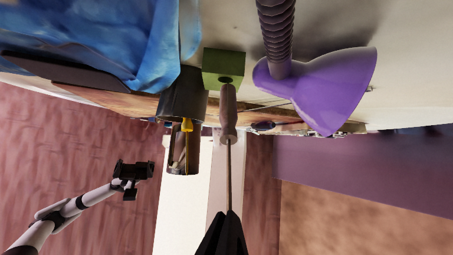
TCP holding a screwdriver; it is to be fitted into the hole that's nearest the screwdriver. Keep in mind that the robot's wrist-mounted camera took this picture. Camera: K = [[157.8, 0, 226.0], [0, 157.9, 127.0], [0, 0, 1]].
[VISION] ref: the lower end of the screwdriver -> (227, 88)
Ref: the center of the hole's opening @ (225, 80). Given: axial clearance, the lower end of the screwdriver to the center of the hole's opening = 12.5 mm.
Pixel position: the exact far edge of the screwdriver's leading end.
(227, 93)
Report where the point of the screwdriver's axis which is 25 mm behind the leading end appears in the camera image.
(228, 100)
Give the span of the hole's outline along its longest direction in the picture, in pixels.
16
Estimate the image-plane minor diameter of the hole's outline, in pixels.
6
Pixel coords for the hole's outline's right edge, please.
(233, 80)
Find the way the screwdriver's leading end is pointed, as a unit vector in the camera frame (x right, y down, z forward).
[0.00, -0.75, 0.66]
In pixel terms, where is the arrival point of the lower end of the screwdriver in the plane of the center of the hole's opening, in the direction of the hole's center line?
(228, 79)
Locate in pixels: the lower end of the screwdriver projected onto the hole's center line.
(224, 88)
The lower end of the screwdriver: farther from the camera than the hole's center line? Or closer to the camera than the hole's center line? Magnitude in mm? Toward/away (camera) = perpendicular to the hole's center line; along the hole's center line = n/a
Can't tell exactly from this view: somewhere between 13 mm closer and 1 mm farther. I'd look again from closer, or from another side.
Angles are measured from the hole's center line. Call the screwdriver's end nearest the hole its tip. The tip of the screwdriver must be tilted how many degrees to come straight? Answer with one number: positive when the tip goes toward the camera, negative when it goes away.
+35°
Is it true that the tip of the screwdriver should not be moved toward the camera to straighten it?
No
